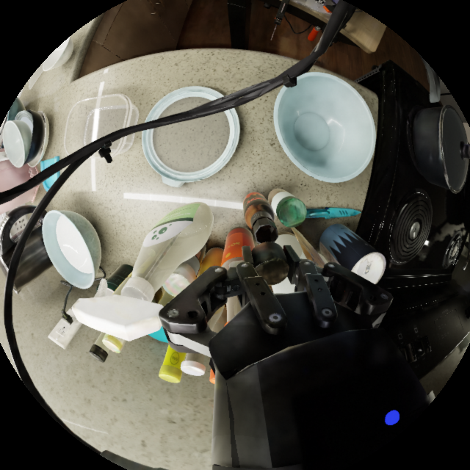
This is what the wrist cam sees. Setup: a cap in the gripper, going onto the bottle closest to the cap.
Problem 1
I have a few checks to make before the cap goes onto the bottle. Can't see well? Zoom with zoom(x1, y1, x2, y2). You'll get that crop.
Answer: zoom(220, 220, 320, 320)
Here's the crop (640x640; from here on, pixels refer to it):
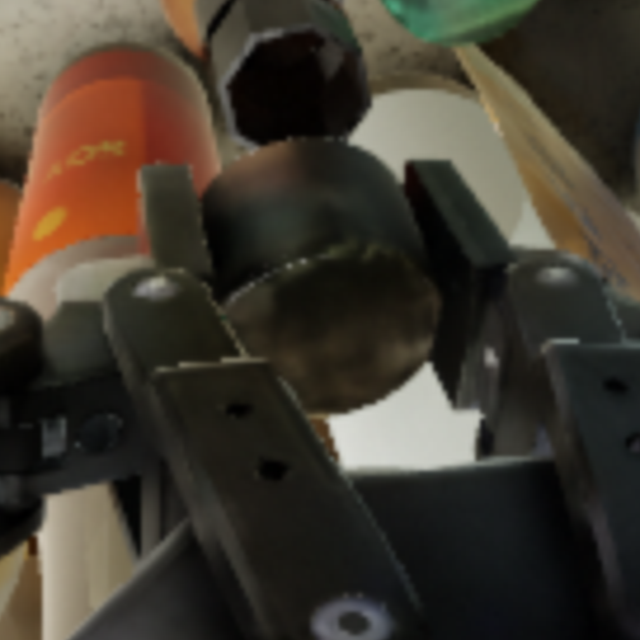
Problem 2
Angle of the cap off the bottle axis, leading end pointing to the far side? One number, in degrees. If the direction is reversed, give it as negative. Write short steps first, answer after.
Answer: If it were straight, the cap would be seen about 31° from end-on
It's seen about 41° from end-on
Its tail end leans 41 - 31 = 10° to the far side, so its leading end points to the near side
Answer: -10
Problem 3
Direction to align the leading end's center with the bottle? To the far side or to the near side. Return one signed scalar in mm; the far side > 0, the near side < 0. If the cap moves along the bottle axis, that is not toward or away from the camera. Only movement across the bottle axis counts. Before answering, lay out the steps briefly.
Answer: Leading end at x=298, y=227, bottle at x=296, y=94
Gap along the axis ≈ 35.9 mm
Pushed straight on, it lands at x=271, y=126
Its miss has a component of 23.1 px to the far side
Scale that way ≈ 5.06 px/mm
Offset = 23.1 / 5.06 = 4.6 mm
Answer: -4.6
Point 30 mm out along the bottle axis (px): x=322, y=172
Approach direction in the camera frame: [0.02, -0.40, 0.92]
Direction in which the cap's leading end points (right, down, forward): [-0.01, -0.54, 0.84]
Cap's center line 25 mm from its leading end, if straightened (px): x=323, y=321
